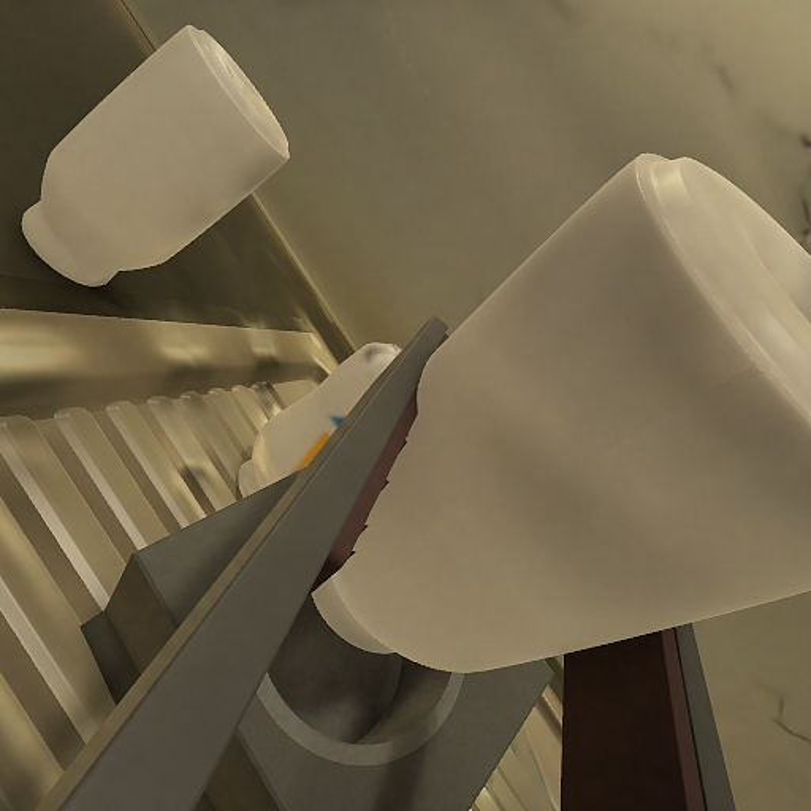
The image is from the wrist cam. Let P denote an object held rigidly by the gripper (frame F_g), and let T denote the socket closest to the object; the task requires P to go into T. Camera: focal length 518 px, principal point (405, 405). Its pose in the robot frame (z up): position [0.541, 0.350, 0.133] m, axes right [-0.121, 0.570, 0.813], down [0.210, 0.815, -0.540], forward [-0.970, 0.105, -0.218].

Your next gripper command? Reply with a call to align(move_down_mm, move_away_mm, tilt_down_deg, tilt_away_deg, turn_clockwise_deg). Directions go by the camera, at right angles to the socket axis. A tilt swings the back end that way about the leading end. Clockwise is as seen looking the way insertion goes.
align(7.2, -2.5, -1, 1, 0)
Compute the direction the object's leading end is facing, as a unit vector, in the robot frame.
[-0.49, 0.19, -0.85]
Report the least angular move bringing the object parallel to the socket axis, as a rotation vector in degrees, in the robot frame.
[1, -1, -1]
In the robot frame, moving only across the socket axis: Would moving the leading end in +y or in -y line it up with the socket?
+y
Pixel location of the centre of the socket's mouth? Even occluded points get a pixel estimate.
(365, 613)
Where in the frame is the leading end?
(375, 571)
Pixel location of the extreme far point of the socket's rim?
(437, 566)
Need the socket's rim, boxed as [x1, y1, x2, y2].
[255, 509, 456, 744]
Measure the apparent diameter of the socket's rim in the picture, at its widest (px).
238 px
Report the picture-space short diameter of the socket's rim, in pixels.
197 px
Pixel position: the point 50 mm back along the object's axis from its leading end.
(513, 488)
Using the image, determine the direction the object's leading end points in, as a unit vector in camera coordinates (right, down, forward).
[-0.52, 0.51, 0.68]
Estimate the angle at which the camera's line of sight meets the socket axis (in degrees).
31 degrees
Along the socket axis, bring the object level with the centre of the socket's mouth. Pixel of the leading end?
(359, 582)
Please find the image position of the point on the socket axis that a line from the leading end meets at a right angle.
(382, 603)
